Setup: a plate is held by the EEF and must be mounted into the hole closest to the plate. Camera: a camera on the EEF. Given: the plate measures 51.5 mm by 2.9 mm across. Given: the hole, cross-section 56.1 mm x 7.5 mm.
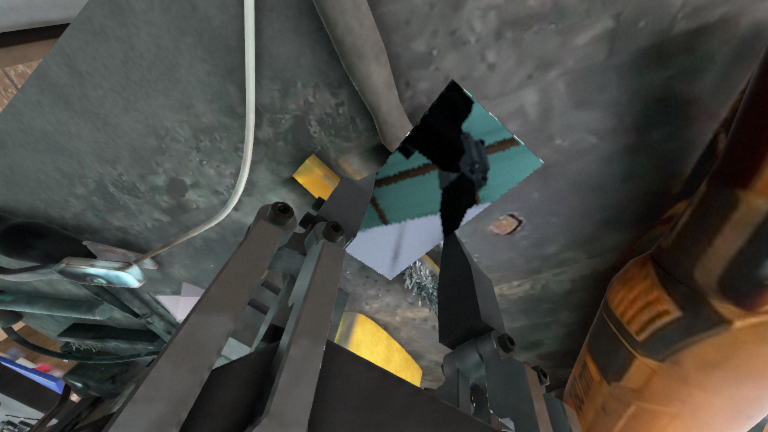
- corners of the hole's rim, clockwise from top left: (252, 296), (306, 330), (303, 337), (246, 304)
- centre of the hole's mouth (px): (278, 317)
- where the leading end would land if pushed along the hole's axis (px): (279, 320)
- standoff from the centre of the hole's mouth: 110 mm
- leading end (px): (359, 258)
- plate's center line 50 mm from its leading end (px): (407, 211)
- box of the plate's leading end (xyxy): [325, 235, 390, 279]
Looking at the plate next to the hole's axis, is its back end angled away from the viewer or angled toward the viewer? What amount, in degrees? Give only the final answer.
toward, 7°
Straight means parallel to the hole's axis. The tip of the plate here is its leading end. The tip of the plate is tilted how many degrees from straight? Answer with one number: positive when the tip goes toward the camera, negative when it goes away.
-7°
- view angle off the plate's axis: 44°
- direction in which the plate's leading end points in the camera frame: [-0.57, 0.59, 0.57]
